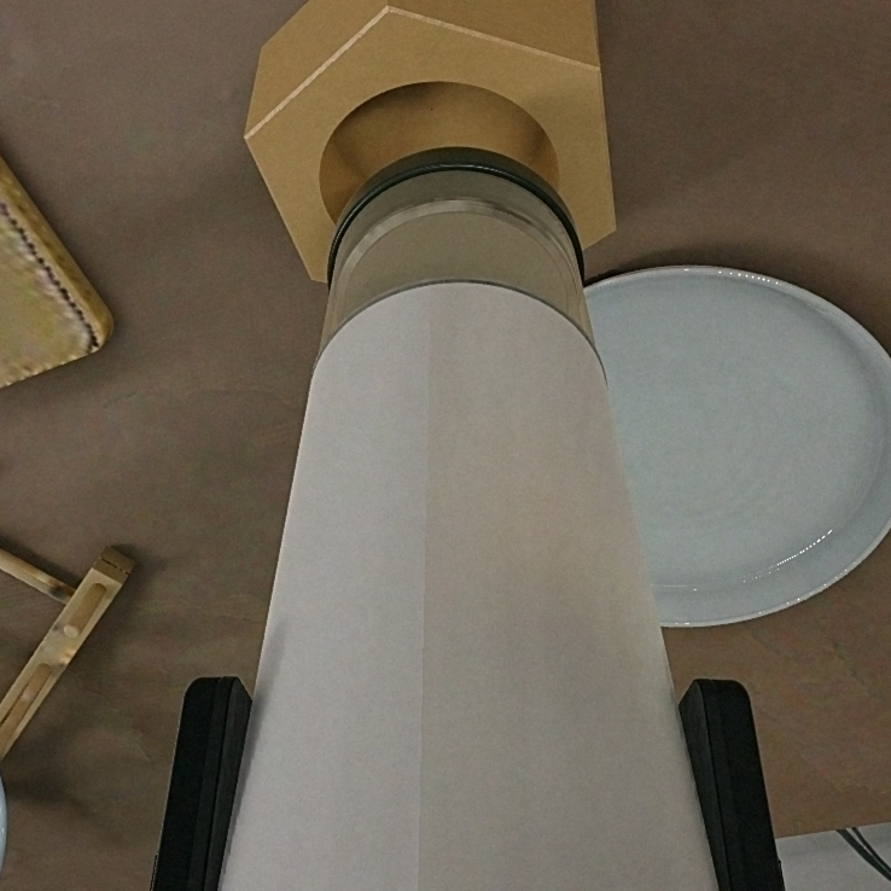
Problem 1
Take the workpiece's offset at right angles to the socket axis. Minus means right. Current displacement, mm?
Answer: -4.3 mm
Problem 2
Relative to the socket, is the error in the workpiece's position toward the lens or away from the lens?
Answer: Toward the lens
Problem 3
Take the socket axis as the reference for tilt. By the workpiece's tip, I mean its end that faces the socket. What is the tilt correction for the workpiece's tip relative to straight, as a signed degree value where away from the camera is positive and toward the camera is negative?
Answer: -15°
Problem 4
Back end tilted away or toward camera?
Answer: toward
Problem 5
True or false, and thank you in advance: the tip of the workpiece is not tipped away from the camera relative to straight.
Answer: False
